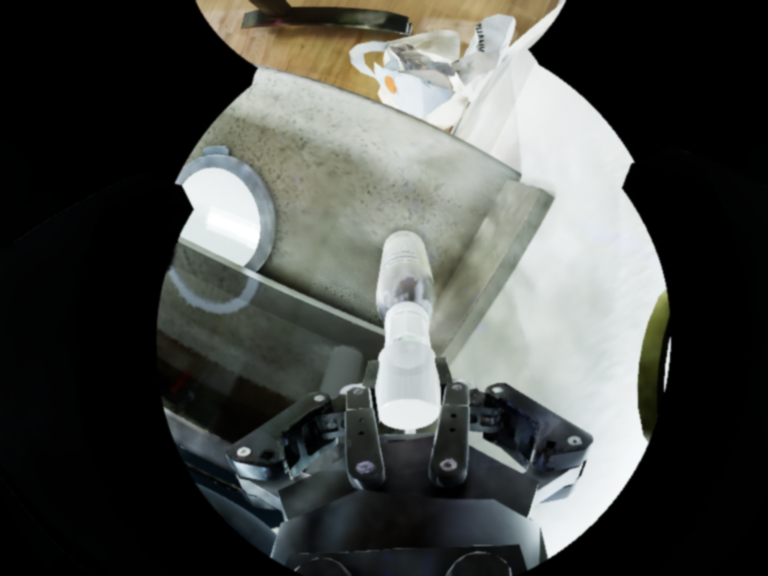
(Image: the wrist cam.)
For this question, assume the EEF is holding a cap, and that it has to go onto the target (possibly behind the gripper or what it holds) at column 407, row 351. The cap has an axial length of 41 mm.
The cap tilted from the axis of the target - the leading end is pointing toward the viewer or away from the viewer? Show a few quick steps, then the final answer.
If it were straight, the cap would be seen about 39° from end-on
It's seen about 49° from end-on
Its rear end leans 49 - 39 = 10° away from the viewer, so its leading end points toward the viewer
So: toward
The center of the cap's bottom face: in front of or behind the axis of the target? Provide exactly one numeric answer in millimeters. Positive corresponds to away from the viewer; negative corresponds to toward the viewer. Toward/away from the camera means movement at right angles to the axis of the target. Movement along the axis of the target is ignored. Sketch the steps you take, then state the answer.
Leading end at [407, 360], target at [407, 351]
Gap along the axis ≈ 6.6 mm
Pushed straight on, it lands at [406, 353]
Its miss has a component of 2.0 px away from the viewer
Scale that way ≈ 1.23 px/mm
Offset = 2.0 / 1.23 = 1.6 mm
So: 1.6
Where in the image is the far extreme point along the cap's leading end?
[407, 377]
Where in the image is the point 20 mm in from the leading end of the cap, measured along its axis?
[407, 385]
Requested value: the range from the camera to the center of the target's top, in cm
19.4 cm
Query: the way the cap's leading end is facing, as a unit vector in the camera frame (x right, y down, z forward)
[0.03, -0.57, 0.82]
